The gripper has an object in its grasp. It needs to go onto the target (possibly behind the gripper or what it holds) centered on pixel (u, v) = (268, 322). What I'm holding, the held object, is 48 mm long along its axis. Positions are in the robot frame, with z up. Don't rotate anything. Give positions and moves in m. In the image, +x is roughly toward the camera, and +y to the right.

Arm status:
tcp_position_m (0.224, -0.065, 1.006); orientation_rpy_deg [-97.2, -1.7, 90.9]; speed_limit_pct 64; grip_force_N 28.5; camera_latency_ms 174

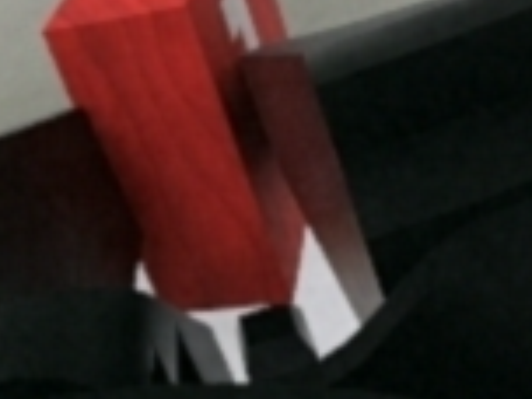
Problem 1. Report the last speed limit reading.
64%

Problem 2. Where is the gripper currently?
(0.224, -0.065, 1.006)

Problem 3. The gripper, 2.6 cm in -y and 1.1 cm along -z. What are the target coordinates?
(0.224, -0.091, 0.995)
